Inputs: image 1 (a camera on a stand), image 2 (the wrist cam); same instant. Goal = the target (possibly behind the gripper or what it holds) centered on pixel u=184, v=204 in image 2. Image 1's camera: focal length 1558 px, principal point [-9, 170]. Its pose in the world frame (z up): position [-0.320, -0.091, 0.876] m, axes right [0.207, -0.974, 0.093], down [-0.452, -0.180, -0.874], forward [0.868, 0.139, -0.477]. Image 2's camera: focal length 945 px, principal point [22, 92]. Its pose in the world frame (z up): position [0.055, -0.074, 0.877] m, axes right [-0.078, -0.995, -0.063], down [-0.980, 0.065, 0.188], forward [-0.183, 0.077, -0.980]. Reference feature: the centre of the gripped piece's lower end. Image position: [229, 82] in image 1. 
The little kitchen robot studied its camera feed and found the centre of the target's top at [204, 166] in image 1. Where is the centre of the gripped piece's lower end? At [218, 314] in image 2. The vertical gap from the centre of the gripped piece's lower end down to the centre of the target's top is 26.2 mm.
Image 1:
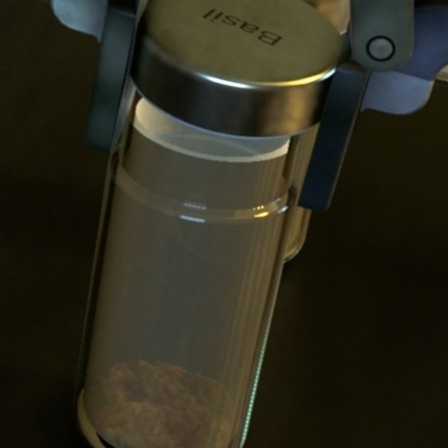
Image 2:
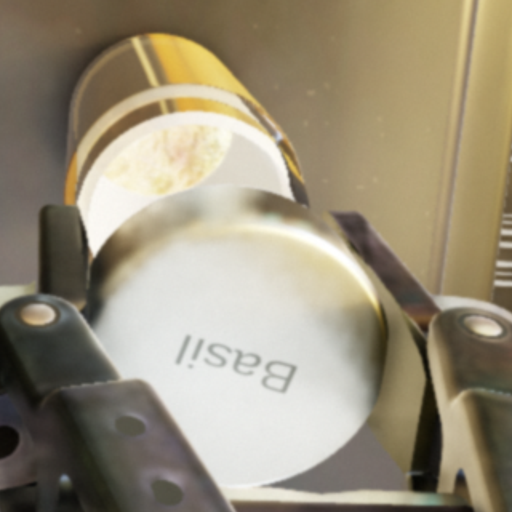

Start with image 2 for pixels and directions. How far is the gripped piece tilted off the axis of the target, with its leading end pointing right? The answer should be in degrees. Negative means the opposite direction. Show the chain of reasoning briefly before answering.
Leading end at [218, 314]
10 mm back along its center line: [230, 349]
If it were straight, that would be at [228, 342]
The difference has a component of 0.3 px right
At about 6.9 px/mm, that's 0.3 / 6.9 = 0.0 mm
Its tail end leans asin(0.0 / 10) = 0° that way
Final answer: 0
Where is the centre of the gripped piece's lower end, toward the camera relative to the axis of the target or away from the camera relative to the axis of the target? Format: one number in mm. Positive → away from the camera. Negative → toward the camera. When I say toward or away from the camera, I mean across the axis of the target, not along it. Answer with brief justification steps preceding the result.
Image 2: leading end at [218, 314], target at [184, 204]
Image 1: leading end at [229, 82], target at [204, 166]
Let g be the gap along the axis, d the offset away from image 2's camera, and s the offset to the right in image 2
s ≈ -0.5 mm
In image 2 it looks 17.8 mm out along the axis: 0.32 g + 0.95 d = 17.8
In image 1 it looks 18.8 mm out along the axis: 0.89 g - 0.44 d + 0.12 s = 18.8
Solving: g = 26.1 mm, d = 9.9 mm
Final answer: 9.9
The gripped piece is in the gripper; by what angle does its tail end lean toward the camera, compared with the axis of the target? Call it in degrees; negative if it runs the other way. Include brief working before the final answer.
If it were straight, the gripped piece would be seen about 25° from end-on
It's seen about 32° from end-on
Its tail end leans 32 - 25 = 7° away from the camera, so its leading end points toward the camera
Final answer: -7
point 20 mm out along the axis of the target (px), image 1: [218, 88]
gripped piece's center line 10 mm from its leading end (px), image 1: [238, 43]
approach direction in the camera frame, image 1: [-0.09, 0.87, 0.48]
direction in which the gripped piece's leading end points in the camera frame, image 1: [-0.10, 0.81, 0.58]
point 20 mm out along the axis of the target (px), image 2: [197, 241]
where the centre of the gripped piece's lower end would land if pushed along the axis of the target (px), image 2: [198, 254]
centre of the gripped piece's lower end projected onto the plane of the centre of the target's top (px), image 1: [210, 188]
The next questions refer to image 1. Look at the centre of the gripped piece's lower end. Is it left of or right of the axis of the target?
right
